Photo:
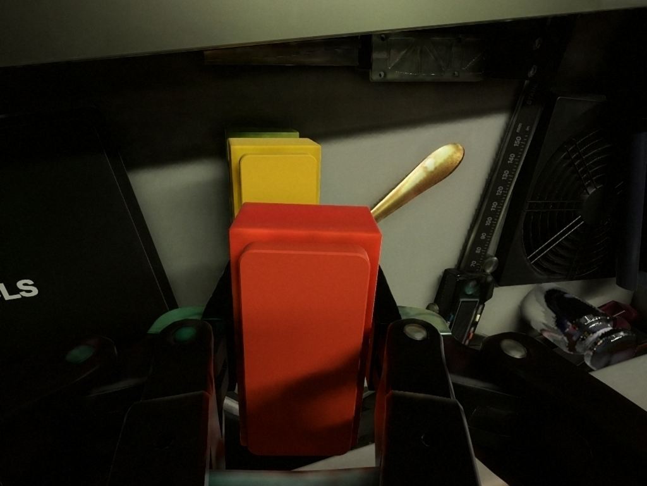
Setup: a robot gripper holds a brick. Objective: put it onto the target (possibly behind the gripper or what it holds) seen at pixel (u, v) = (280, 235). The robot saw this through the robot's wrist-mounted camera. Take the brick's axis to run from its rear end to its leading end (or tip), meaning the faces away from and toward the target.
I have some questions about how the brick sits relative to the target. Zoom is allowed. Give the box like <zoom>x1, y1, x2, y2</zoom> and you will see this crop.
<zoom>140, 116, 510, 486</zoom>
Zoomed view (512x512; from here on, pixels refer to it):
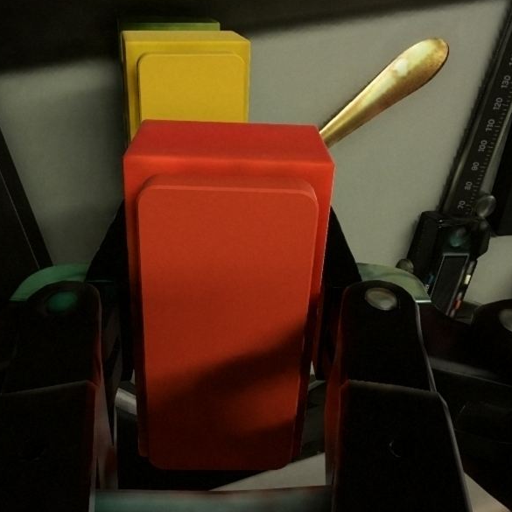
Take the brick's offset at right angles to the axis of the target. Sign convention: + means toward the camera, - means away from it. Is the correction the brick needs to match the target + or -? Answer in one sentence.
The correction is +.
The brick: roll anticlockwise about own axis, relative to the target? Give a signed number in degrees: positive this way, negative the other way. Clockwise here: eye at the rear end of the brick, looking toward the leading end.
0
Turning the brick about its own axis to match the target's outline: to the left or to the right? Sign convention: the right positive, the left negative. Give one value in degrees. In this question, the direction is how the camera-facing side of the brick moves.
0
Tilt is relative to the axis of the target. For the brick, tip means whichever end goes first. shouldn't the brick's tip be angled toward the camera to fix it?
yes
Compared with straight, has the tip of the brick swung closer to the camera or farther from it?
farther
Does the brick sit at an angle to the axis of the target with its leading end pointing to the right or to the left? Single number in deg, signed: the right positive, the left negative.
+13
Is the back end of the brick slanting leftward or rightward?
It slants leftward.
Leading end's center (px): (225, 268)
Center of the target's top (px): (193, 164)
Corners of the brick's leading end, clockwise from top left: (142, 118), (317, 124), (290, 385), (152, 383)
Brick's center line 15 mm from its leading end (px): (224, 315)
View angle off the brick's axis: 34°
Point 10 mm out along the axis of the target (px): (200, 179)
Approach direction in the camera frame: [-0.27, -0.39, 0.88]
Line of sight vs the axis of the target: 24°
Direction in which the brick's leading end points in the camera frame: [-0.03, -0.40, 0.92]
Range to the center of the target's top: 13.8 cm
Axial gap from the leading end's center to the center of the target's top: 39 mm
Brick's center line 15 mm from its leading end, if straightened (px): (243, 313)
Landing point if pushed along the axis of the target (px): (195, 191)
